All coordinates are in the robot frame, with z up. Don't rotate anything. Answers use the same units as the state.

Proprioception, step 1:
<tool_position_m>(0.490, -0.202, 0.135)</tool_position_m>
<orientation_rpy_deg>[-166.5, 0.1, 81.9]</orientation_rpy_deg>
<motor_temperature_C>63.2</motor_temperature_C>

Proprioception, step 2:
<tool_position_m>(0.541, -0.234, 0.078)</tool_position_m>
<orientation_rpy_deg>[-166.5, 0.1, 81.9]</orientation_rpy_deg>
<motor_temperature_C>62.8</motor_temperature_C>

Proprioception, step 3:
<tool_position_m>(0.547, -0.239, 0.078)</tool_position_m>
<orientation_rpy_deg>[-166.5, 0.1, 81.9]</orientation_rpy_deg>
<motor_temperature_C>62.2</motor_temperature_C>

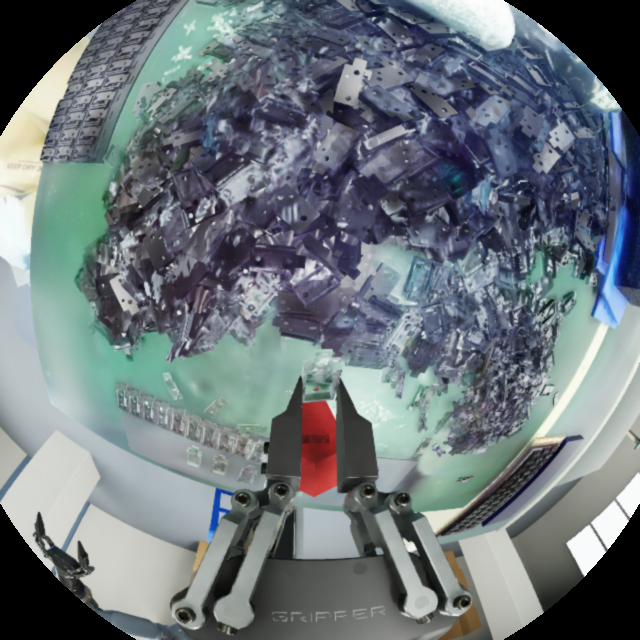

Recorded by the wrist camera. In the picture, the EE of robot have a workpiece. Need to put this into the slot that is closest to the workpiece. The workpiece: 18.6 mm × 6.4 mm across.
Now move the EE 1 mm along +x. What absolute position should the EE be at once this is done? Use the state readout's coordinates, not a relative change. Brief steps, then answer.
Now at (0.547, -0.239, 0.078)
Move by (0.001, 0.000, 0.000)
x: 0.547 + 0.001 = 0.548
y: -0.239 + 0.000 = -0.239
z: 0.078 + 0.000 = 0.078
=> (0.548, -0.239, 0.078)
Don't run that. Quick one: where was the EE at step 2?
(0.541, -0.234, 0.078)
